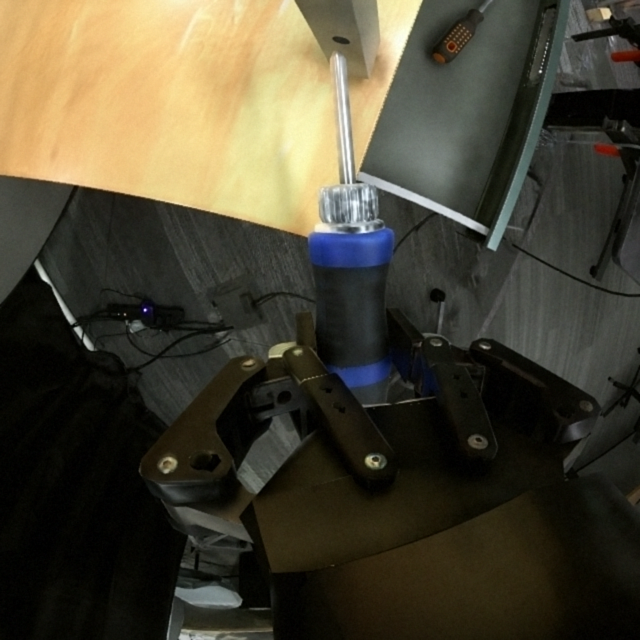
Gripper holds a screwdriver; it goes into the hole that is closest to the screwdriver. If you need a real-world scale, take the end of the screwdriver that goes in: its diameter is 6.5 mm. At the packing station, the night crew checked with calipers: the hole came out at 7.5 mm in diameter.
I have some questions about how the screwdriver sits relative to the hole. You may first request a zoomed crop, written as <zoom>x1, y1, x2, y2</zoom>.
<zoom>260, 20, 380, 140</zoom>
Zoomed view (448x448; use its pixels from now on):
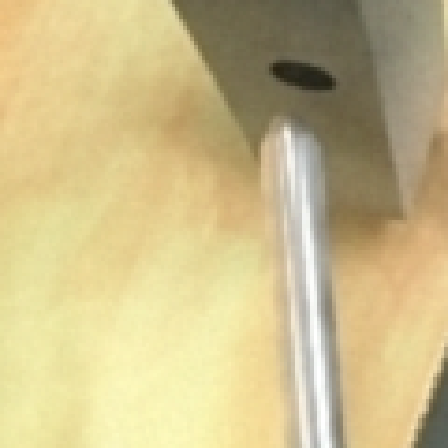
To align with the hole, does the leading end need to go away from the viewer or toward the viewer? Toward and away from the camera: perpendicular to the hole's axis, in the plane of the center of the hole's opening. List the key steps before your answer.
Leading end at (287, 118), hole at (302, 76)
Gap along the axis ≈ 7.0 mm
Pushed straight in, it lands at (304, 66)
Its miss has a component of 9.9 px toward the viewer
Scale that way ≈ 3.29 px/mm
Offset = 9.9 / 3.29 = 3.0 mm
=> Away
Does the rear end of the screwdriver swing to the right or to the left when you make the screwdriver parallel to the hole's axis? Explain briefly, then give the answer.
Leading end at (287, 118)
30 mm back along its center line: (307, 368)
If it were straight, that would be at (214, 359)
The difference has a component of 91.9 px to the right
At about 9.5 px/mm, that's 91.9 / 9.5 = 9.7 mm
Its rear end leans asin(9.7 / 30) = 19° that way, so its leading end points to the left
=> Left
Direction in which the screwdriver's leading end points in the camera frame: [-0.07, -0.91, -0.42]
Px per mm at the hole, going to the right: 9.2
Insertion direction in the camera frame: [0.26, -0.87, -0.42]
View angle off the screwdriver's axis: 68°
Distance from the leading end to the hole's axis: 3.0 mm
